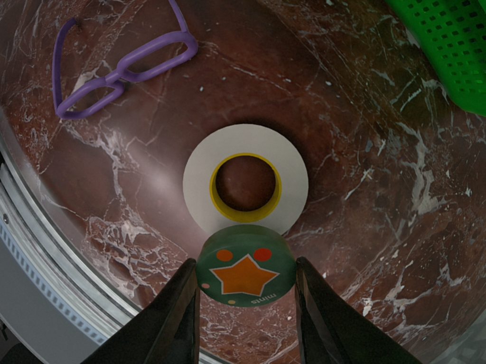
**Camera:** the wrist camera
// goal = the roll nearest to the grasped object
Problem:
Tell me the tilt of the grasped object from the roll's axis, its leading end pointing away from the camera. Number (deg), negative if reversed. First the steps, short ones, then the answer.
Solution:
If it were straight, the grasped object would be seen about 33° from end-on
It's seen about 45° from end-on
Its rear end leans 45 - 33 = 12° further from the camera, so its leading end points nearer to the camera
Answer: -12

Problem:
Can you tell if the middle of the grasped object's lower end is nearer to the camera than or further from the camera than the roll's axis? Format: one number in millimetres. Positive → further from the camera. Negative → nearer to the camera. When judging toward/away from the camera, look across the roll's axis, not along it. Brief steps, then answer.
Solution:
Leading end at (245, 258), roll at (245, 189)
Gap along the axis ≈ 22.8 mm
Pushed straight on, it lands at (246, 238)
Its miss has a component of 49.6 px further from the camera
Scale that way ≈ 1.6 px/mm
Offset = 49.6 / 1.6 = 31.0 mm
Answer: +31.0
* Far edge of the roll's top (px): (244, 246)
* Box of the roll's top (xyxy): [183, 124, 308, 246]
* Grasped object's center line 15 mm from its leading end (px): (246, 281)
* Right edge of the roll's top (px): (308, 189)
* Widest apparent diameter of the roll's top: 125 px
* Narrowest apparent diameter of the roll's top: 121 px
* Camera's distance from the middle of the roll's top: 12.1 cm
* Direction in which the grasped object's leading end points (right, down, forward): [0.00, -0.42, 0.91]
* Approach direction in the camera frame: [0.02, -0.22, 0.98]
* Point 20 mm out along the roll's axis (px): (245, 199)
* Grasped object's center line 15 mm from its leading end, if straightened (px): (245, 276)
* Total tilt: 12°
